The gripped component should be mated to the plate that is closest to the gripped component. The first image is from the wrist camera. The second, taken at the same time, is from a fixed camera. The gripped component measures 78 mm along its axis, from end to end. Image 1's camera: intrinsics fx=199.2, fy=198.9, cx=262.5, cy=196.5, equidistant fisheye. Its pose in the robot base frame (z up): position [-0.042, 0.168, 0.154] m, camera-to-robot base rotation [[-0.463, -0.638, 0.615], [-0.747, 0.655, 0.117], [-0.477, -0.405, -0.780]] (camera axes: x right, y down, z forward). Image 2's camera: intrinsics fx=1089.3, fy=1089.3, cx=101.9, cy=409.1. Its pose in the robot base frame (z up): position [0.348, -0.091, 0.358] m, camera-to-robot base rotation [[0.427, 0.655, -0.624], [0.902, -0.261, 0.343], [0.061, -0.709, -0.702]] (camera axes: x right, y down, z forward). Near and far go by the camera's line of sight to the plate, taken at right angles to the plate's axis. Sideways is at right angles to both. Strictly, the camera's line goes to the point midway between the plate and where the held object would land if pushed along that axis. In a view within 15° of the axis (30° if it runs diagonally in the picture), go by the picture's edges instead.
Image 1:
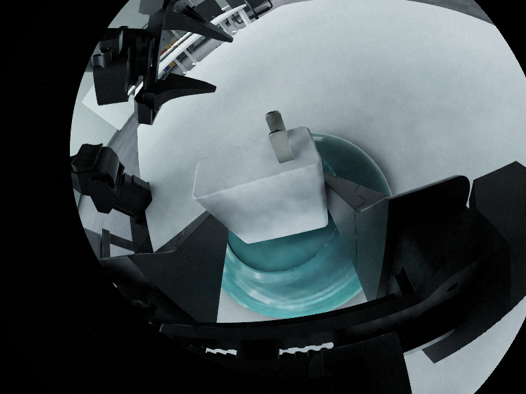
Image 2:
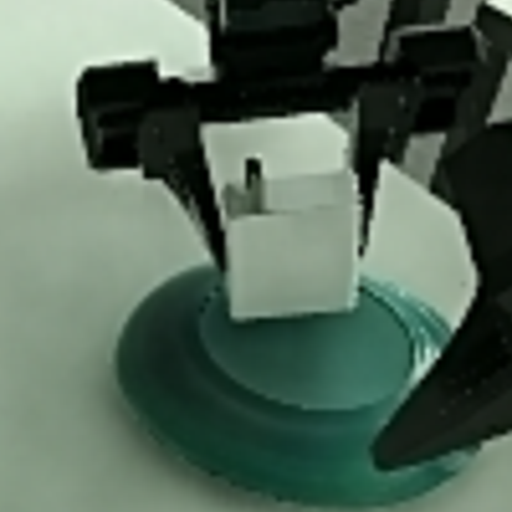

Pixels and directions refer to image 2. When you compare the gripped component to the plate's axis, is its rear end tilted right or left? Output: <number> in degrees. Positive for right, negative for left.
-9
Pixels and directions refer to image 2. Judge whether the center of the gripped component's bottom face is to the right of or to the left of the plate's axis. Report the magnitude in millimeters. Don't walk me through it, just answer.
Left, 10.5 mm
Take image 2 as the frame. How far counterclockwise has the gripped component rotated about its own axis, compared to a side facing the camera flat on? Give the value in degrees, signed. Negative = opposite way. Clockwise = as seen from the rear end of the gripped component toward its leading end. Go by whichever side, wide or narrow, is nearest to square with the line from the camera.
8
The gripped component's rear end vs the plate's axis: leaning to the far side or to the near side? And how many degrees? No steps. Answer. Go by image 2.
Near side, 6°
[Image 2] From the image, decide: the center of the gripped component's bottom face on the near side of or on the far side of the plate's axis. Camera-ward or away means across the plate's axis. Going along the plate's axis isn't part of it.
Far side
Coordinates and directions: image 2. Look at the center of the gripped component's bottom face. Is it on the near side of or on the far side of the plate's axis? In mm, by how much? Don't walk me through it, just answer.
Far side, 14.6 mm
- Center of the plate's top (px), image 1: (277,205)
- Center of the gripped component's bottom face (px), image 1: (283,219)
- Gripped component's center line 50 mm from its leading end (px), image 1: (258,175)
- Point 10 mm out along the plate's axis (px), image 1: (271,200)
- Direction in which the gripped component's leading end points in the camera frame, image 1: [0.32, 0.51, 0.80]
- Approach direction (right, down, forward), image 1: [0.48, 0.40, 0.78]
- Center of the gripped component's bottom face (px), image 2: (289,297)
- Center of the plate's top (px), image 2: (303,335)
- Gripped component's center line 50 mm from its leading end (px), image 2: (290,214)
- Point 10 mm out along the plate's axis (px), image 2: (307,319)
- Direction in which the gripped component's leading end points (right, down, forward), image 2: [0.12, 0.66, 0.74]
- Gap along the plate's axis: 9.2 mm
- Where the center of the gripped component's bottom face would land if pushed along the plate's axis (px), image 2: (286,312)
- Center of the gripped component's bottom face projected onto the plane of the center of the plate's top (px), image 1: (288,223)
